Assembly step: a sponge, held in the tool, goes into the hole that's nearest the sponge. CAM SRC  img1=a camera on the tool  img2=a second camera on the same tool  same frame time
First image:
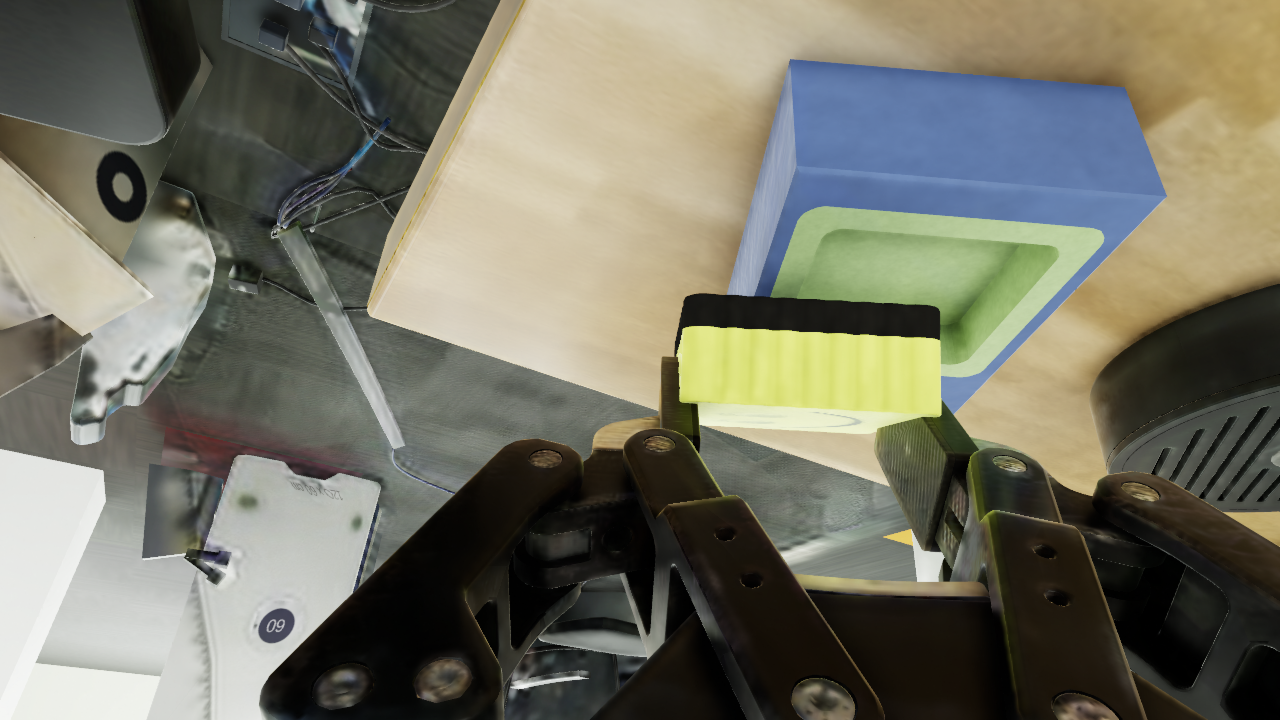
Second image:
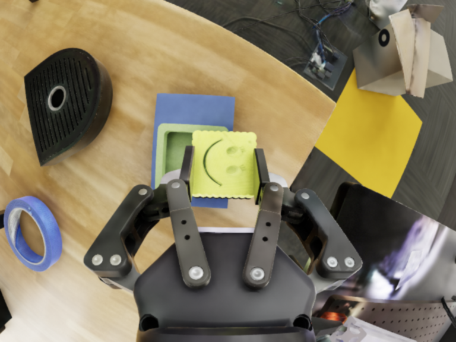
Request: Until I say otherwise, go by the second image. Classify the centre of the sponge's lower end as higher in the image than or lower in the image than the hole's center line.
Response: lower
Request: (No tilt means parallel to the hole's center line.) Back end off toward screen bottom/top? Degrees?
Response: Toward screen top, 20°
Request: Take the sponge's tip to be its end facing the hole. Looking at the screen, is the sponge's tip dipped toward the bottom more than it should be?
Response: Yes
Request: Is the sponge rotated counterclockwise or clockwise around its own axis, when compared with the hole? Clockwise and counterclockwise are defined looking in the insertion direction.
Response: counterclockwise
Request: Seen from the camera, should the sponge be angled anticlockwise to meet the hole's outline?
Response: No
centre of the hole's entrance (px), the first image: (903, 305)
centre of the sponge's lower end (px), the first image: (790, 326)
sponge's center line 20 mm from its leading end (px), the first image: (788, 414)
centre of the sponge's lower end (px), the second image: (223, 168)
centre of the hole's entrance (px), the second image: (190, 160)
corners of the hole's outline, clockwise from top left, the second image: (164, 130), (221, 133), (217, 191), (161, 187)
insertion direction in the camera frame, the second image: [-0.05, -0.09, 0.99]
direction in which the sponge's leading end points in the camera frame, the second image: [-0.05, 0.25, 0.97]
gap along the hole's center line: 12 mm
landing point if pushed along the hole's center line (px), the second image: (222, 167)
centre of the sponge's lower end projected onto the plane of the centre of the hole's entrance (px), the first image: (788, 284)
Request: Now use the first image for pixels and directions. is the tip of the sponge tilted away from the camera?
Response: no
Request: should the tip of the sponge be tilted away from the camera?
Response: yes
